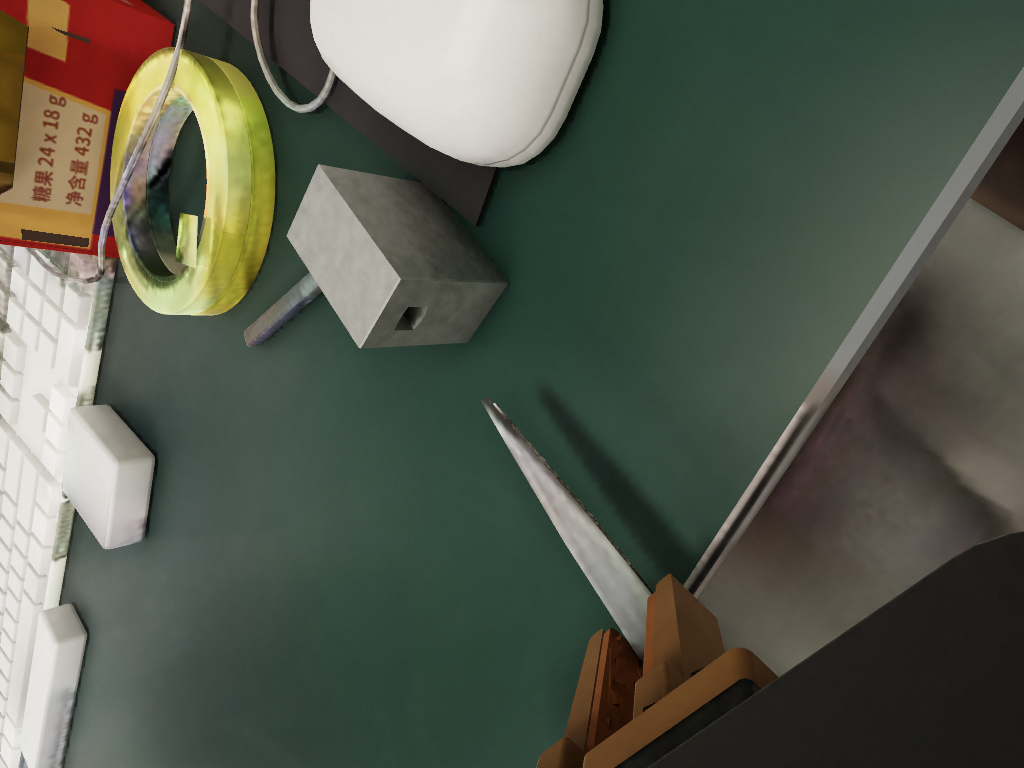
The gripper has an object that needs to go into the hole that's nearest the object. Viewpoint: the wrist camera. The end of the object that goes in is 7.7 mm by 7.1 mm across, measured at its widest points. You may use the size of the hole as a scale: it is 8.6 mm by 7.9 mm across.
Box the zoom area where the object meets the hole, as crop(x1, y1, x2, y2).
crop(290, 270, 590, 570)
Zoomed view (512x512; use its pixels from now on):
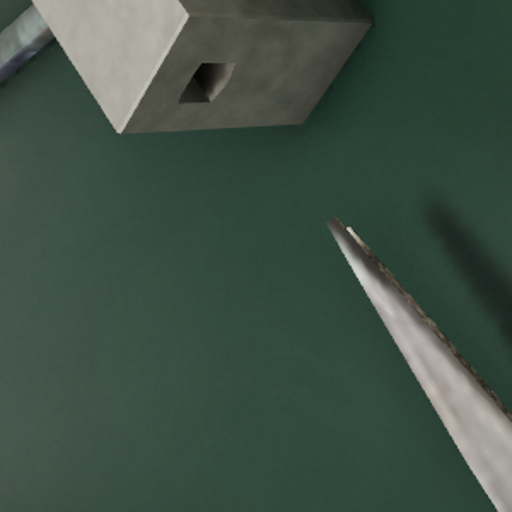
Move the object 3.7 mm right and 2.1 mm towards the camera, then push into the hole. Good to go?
Not yet. That move goes the wrong way. Twist the object 28° counterclockwise, as seen from its back end. Move the object 3.7 mm left and 2.1 mm towards the camera. Then slide it straight in.
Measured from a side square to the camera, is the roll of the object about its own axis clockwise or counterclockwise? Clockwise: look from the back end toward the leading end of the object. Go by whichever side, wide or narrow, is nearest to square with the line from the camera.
Counterclockwise
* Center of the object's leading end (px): (339, 225)
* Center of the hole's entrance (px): (207, 83)
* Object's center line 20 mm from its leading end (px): (415, 332)
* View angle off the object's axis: 66°
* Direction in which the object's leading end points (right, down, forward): [-0.55, -0.73, 0.41]
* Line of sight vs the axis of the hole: 58°
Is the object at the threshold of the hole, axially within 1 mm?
No
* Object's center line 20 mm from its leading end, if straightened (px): (416, 332)
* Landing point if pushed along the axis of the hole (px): (231, 75)
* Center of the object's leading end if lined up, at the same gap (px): (315, 235)
